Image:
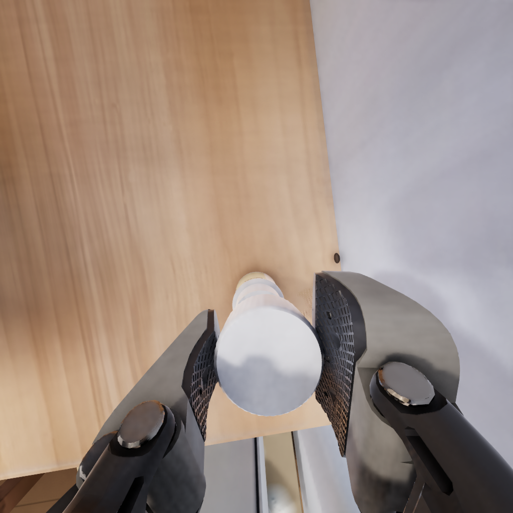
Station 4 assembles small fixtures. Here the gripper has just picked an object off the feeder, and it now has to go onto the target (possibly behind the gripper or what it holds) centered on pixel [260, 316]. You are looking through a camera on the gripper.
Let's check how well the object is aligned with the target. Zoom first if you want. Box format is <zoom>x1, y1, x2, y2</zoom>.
<zoom>190, 230, 330, 370</zoom>
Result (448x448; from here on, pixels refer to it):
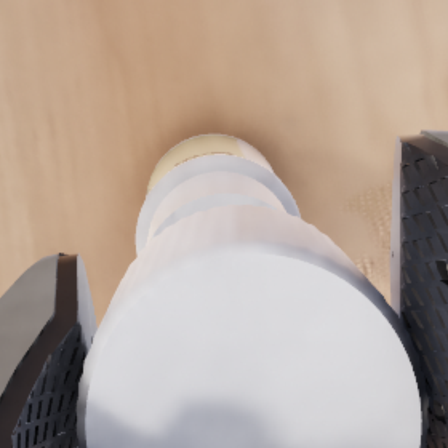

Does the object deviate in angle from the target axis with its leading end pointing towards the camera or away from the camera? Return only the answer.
away

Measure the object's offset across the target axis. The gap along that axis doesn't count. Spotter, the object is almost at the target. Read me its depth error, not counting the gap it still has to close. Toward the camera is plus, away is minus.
+2.9 mm

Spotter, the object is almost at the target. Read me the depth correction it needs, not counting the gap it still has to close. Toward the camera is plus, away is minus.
-2.9 mm

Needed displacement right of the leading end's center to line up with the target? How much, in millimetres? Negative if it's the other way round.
-0.6

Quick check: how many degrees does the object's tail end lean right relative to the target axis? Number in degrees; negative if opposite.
-1

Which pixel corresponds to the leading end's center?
x=241, y=337

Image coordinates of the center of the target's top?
x=226, y=277

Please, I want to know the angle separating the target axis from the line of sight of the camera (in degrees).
19 deg

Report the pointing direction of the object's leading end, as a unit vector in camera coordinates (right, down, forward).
[-0.01, 0.02, 1.00]

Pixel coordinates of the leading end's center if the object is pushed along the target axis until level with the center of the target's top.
x=227, y=262

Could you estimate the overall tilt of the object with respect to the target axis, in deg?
4 deg
